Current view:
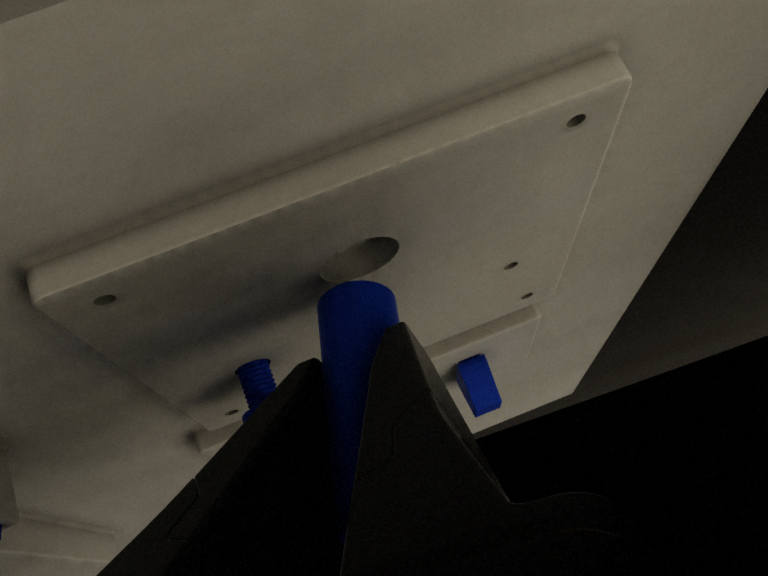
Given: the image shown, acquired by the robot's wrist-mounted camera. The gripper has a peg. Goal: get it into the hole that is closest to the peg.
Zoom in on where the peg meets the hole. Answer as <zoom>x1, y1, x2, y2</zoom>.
<zoom>230, 180, 470, 420</zoom>
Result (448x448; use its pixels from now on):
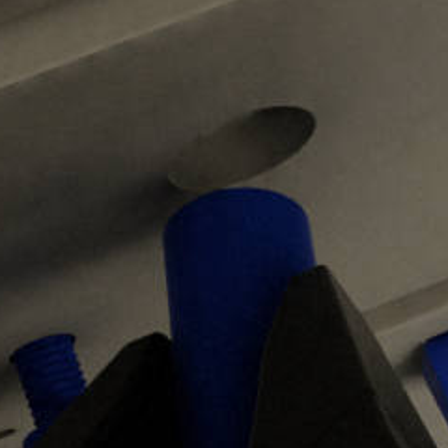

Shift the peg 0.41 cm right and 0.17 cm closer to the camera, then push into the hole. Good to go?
No. Swing the peg's rear end 11° right and 17° farther from the camera, pivoting on its leading end. Then make that move, and slide it straight in.
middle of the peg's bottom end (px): [236, 231]
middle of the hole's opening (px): [242, 150]
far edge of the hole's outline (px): [253, 178]
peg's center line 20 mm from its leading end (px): [255, 386]
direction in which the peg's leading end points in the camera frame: [-0.12, -0.78, 0.62]
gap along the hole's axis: 0.79 cm
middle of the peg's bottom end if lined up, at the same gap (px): [268, 211]
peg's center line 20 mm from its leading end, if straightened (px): [302, 396]
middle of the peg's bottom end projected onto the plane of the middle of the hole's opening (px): [211, 170]
